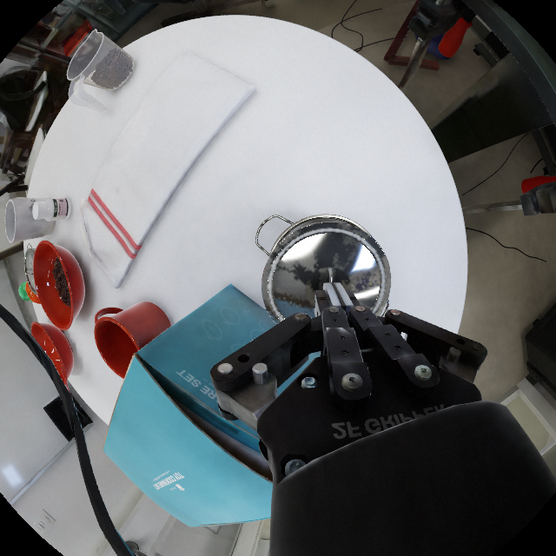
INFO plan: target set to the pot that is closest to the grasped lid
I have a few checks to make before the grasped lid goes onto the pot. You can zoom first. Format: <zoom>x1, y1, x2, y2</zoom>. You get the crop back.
<zoom>220, 140, 470, 390</zoom>
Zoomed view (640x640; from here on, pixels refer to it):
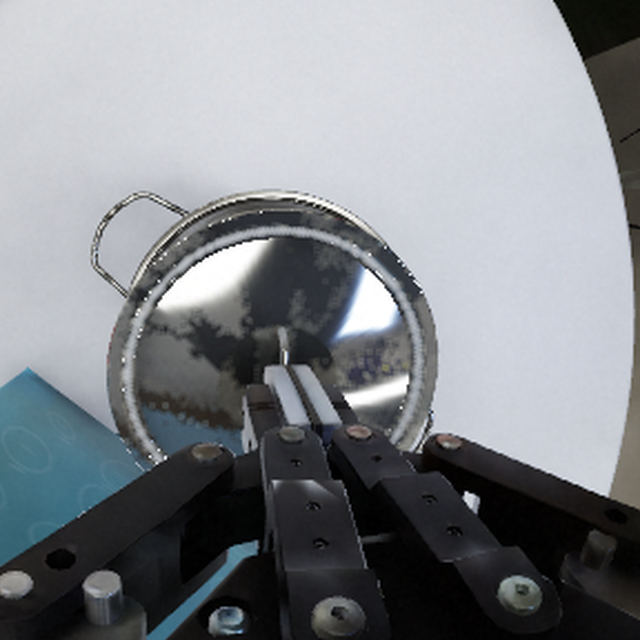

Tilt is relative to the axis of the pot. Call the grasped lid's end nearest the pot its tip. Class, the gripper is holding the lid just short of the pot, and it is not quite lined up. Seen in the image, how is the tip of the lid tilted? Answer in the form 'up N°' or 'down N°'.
up 5.3°

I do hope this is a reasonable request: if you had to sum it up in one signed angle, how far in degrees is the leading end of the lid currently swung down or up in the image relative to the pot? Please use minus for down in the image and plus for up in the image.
+5.3°

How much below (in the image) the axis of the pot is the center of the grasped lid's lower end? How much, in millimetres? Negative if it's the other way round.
7
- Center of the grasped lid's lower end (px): (276, 377)
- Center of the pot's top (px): (271, 345)
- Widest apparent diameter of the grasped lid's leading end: 290 px
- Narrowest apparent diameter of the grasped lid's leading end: 268 px
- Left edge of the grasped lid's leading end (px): (128, 376)
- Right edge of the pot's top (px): (421, 352)
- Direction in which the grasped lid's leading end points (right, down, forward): [0.06, -0.33, 0.94]

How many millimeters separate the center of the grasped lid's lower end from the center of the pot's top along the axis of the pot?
Hard to tell when looking along the axis: about 0 to 20 mm. A look from the side would settle it.
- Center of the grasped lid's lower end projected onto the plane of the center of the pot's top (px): (275, 365)
